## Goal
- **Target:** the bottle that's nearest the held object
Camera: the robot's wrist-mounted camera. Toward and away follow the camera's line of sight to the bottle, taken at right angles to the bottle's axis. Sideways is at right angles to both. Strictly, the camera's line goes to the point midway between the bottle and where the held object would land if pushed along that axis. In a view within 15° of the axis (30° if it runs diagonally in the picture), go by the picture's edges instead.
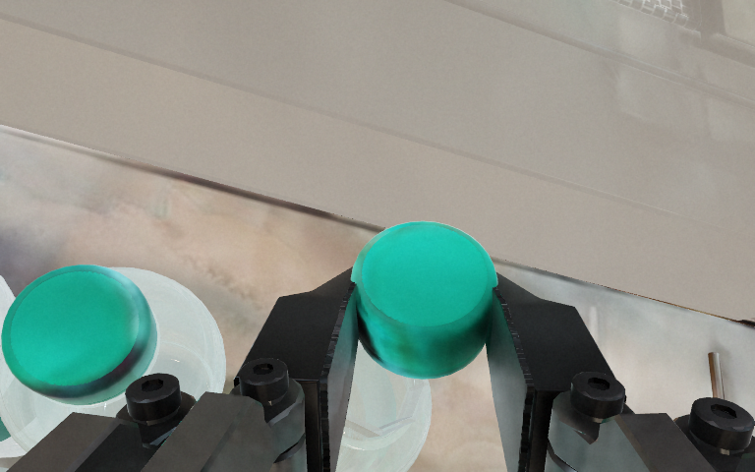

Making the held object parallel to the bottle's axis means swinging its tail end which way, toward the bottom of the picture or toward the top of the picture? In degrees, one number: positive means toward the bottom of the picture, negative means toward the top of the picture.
24
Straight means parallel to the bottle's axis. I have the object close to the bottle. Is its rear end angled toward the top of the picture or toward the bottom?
Top
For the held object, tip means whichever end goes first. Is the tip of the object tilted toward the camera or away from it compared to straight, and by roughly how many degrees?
Away from the camera, 6°
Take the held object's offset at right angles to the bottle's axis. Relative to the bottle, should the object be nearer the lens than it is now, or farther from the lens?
Nearer
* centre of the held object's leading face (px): [421, 317]
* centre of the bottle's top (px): [381, 381]
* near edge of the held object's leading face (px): [365, 352]
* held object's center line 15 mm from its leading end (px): [423, 279]
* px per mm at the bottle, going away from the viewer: 3.8
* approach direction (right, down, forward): [-0.27, 0.36, 0.89]
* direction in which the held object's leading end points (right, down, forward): [0.03, 0.64, 0.77]
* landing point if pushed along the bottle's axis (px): [395, 335]
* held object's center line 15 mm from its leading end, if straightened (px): [446, 300]
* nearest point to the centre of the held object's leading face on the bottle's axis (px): [407, 370]
